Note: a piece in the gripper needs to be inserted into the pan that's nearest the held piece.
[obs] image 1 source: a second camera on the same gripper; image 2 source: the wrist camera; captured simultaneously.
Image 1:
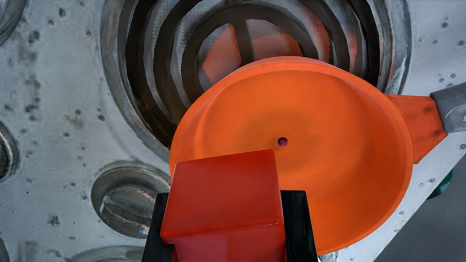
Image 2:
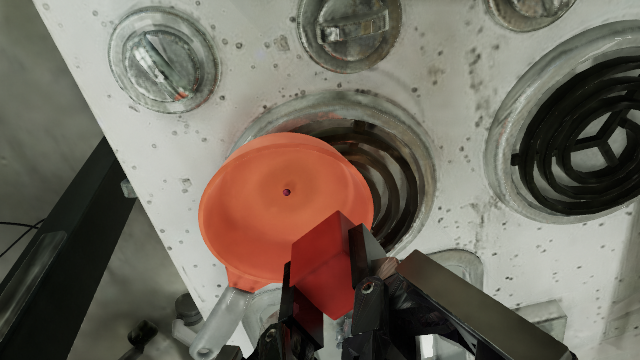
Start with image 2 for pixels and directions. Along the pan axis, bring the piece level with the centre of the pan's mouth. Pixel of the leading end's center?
[328, 215]
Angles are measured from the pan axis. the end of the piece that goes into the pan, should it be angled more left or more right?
left
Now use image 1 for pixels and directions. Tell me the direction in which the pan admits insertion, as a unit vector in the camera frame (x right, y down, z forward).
[0.08, -0.50, 0.86]
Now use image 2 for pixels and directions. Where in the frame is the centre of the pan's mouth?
[287, 220]
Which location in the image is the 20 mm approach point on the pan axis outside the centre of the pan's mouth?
[289, 246]
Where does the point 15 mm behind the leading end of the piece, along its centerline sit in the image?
[336, 265]
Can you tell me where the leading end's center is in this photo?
[334, 244]
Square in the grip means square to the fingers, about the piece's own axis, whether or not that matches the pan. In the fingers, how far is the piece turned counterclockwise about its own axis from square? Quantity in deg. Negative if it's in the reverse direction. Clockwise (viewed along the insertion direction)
8
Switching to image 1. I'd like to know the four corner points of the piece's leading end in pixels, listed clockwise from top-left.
[174, 160], [273, 146], [284, 216], [197, 226]
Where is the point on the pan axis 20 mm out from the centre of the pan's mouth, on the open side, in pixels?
[290, 211]
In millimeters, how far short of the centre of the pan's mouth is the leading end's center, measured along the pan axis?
22.6 mm
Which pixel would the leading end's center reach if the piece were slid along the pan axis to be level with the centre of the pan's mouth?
[237, 151]
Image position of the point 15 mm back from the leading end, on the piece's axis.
[231, 225]
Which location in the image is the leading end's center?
[232, 189]
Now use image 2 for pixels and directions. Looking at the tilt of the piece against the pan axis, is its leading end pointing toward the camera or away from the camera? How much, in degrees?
away, 1°
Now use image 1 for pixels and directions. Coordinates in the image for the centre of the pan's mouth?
[287, 175]
